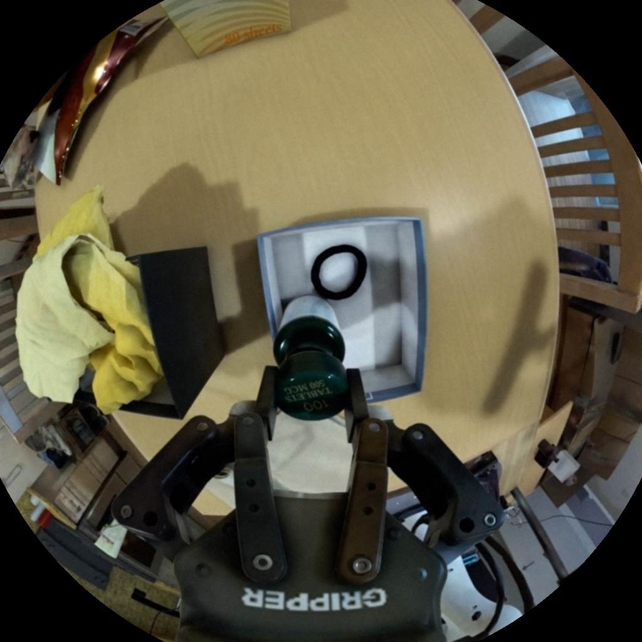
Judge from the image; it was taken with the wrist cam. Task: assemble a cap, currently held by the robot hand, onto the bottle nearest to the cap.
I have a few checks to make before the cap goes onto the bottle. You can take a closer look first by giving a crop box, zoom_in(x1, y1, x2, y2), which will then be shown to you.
zoom_in(250, 320, 370, 440)
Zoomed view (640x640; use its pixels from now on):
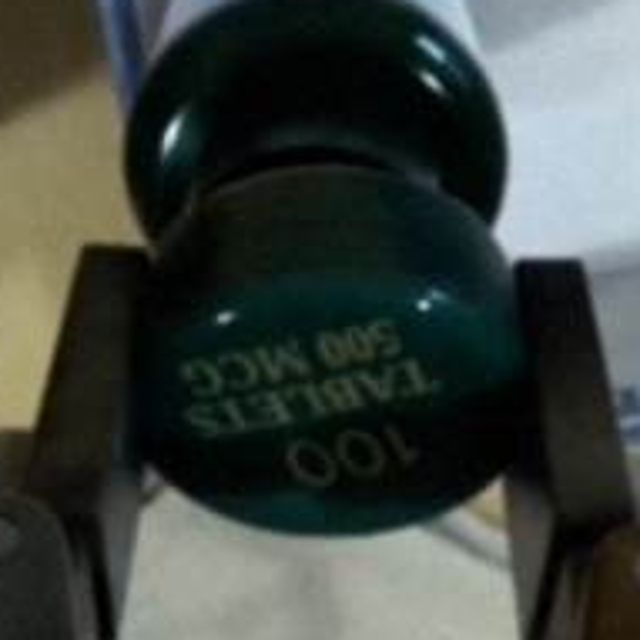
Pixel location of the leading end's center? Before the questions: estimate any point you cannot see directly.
[329, 304]
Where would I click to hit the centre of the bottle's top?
[314, 270]
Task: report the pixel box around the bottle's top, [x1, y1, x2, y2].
[177, 145, 452, 382]
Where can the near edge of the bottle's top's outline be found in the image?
[314, 143]
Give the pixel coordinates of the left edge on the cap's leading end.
[144, 301]
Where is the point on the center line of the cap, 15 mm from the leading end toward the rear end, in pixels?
[329, 411]
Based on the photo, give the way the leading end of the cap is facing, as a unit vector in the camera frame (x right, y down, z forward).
[-0.03, -0.53, 0.85]
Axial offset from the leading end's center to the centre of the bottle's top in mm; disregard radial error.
8.2 mm
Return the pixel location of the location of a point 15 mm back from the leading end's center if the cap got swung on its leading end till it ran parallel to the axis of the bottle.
[330, 384]
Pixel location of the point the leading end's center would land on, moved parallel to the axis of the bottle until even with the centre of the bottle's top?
[329, 267]
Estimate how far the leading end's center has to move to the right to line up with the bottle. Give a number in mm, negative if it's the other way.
-1.7
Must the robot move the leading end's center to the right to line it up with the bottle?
No
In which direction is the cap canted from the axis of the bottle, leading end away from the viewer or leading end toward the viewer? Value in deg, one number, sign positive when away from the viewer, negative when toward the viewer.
-13.9
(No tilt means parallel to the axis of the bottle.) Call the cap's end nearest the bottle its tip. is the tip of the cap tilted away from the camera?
no
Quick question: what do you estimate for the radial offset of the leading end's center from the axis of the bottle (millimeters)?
1.7 mm
